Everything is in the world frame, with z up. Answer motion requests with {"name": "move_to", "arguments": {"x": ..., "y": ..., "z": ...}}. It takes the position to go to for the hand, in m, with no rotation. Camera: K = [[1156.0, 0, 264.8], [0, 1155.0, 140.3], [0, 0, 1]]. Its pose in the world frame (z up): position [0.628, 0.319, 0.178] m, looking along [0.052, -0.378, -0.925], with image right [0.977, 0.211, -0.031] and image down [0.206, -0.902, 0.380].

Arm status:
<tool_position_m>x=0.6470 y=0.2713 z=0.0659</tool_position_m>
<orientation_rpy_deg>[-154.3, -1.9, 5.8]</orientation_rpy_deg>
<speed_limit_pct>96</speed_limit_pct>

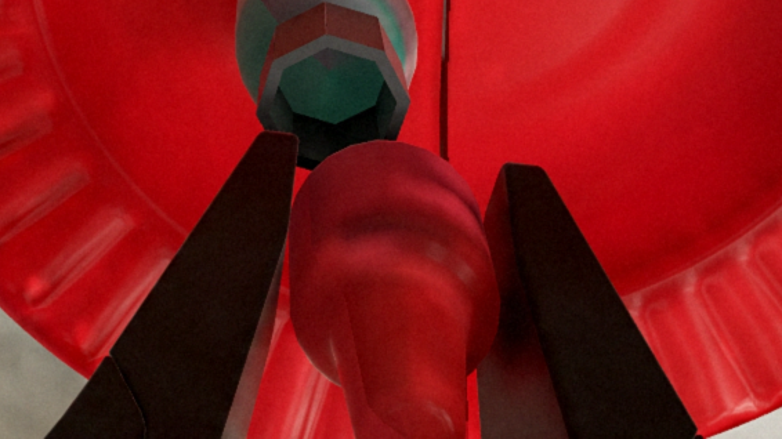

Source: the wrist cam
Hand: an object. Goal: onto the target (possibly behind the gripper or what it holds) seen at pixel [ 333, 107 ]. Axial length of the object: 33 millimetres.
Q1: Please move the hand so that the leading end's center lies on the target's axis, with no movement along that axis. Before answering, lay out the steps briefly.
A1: Now at x=0.6470 y=0.2713 z=0.0659
Move by x=-0.0075 y=0.0090 z=0.0000
x: 0.6470 - 0.0075 = 0.6395
y: 0.2713 + 0.0090 = 0.2803
z: 0.0659 + 0.0000 = 0.0659
Answer: {"name": "move_to", "arguments": {"x": 0.6395, "y": 0.2803, "z": 0.0659}}
